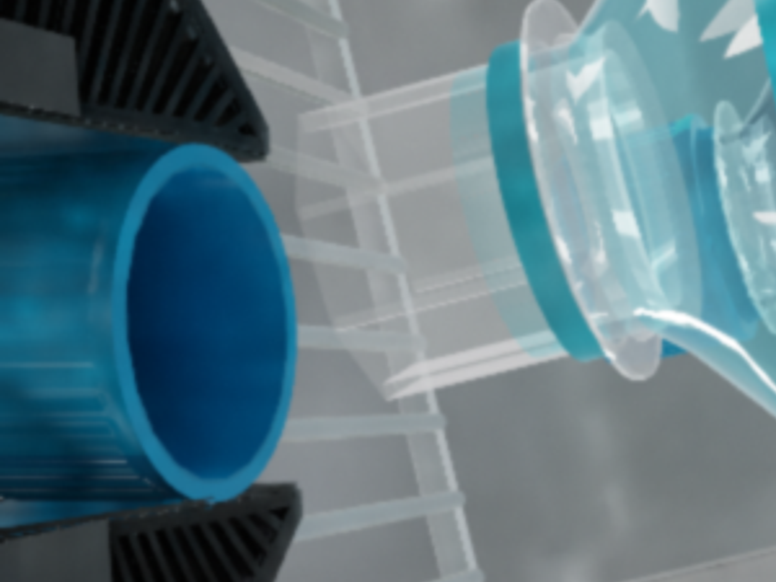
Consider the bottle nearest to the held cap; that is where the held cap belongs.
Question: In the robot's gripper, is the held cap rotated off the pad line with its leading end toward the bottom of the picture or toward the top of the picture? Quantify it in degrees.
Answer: 0°
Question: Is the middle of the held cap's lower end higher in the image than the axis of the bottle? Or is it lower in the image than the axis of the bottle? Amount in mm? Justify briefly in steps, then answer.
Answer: Leading end at [214, 324], bottle at [360, 253]
Gap along the axis ≈ 16.2 mm
Pushed straight on, it lands at [386, 279]
Its miss has a component of 32.0 px toward the bottom of the picture
Scale that way ≈ 11.79 px/mm
Offset = 32.0 / 11.79 = 2.7 mm
Answer: Lower, 2.7 mm
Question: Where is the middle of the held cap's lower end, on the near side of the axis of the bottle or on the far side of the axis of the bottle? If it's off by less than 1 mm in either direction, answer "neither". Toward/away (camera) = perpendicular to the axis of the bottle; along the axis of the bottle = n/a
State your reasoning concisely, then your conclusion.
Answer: Leading end at [214, 324], bottle at [360, 253]
Gap along the axis ≈ 16.2 mm
Pushed straight on, it lands at [386, 279]
Its miss has a component of 17.3 px to the far side
Scale that way ≈ 3.72 px/mm
Offset = 17.3 / 3.72 = 4.7 mm
Answer: Far side
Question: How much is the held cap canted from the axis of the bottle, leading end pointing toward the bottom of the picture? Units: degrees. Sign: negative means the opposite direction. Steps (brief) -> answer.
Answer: Leading end at [214, 324]
20 mm back along its center line: [10, 332]
If it were straight, that would be at [6, 378]
The difference has a component of 44.5 px toward the top of the picture
At about 11.3 px/mm, that's 44.5 / 11.3 = 3.9 mm
Its rear end leans asin(3.9 / 20) = 11° that way, so its leading end points toward the bottom of the picture
Answer: 11
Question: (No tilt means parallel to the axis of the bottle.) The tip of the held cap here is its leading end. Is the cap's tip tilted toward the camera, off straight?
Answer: Yes.
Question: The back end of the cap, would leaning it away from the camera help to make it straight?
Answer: No
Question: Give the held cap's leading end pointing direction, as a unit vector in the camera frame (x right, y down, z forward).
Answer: [0.98, -0.02, -0.20]
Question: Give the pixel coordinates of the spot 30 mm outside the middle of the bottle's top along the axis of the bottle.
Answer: [36, 338]
